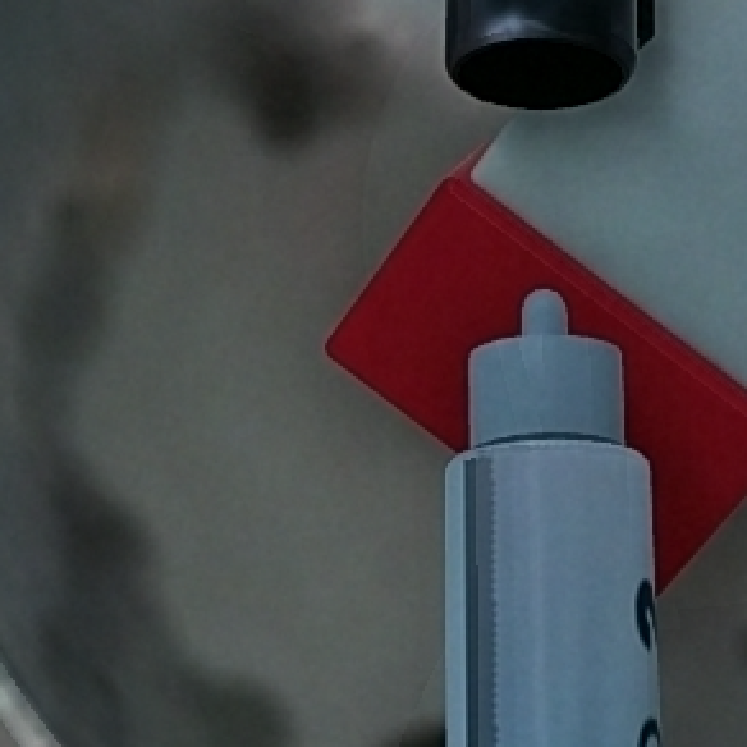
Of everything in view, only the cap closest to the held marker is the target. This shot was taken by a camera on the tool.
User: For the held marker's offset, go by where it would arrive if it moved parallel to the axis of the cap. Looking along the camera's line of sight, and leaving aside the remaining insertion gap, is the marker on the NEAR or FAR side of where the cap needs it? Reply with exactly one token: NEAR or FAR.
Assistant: FAR

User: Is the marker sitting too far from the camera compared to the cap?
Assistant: Yes

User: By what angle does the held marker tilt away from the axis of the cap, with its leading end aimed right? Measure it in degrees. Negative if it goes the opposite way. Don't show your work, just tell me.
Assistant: -2

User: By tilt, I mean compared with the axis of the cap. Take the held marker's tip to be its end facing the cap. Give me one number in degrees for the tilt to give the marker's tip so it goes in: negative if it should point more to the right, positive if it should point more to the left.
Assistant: -2°
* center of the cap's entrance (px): (540, 76)
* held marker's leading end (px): (543, 290)
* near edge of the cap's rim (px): (541, 40)
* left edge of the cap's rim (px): (457, 76)
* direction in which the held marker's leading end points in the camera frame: [-0.02, -0.96, 0.29]
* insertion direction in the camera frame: [0.01, -0.96, 0.27]
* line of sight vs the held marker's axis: 72°
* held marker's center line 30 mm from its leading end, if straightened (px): (541, 695)
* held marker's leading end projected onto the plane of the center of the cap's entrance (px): (544, 85)
